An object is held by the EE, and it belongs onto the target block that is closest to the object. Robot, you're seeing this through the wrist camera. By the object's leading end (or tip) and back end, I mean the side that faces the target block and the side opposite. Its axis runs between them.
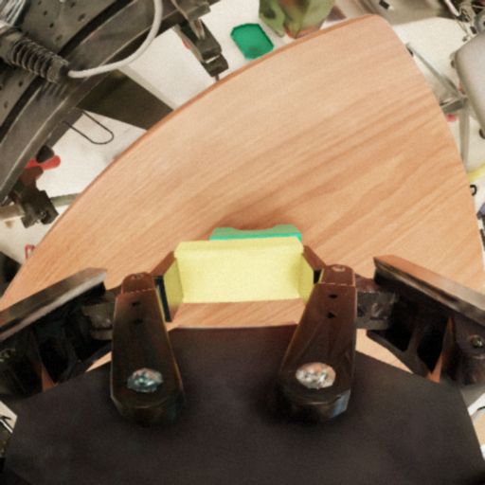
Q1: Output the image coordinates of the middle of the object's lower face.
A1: [239, 263]
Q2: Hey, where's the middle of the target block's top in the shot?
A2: [256, 256]
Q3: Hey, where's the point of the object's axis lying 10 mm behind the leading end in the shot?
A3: [239, 272]
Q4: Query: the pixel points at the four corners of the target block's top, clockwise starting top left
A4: [208, 237], [302, 232], [301, 274], [212, 278]
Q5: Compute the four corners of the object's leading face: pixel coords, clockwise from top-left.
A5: [179, 240], [297, 235], [295, 284], [187, 288]
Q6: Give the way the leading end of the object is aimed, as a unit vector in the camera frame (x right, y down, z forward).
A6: [0.00, -0.37, 0.93]
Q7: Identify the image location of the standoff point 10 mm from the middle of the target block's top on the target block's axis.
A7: [257, 261]
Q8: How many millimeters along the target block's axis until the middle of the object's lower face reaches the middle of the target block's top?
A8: 33.3 mm
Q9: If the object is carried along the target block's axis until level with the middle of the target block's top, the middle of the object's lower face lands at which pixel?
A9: [240, 245]
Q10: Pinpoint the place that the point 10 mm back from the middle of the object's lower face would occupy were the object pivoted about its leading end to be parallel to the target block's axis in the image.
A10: [239, 271]
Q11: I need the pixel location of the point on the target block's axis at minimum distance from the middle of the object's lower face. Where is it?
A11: [258, 276]
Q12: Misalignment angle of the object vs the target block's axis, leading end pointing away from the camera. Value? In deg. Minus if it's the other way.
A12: -5.9
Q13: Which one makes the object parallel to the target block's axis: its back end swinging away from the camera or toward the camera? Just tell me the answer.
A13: toward
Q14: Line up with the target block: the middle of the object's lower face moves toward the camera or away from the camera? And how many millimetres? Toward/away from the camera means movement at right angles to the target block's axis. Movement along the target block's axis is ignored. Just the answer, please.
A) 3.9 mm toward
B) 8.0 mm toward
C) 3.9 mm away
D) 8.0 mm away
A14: D
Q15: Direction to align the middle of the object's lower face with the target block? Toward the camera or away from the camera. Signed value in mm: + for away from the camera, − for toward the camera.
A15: 8.0
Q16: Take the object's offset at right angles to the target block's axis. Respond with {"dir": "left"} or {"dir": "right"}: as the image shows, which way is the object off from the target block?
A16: {"dir": "left"}
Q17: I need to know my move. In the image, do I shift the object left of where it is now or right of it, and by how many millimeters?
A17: Right of it, 10.1 mm
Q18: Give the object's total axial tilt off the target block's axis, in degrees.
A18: 5.9
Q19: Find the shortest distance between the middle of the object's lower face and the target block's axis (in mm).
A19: 12.8
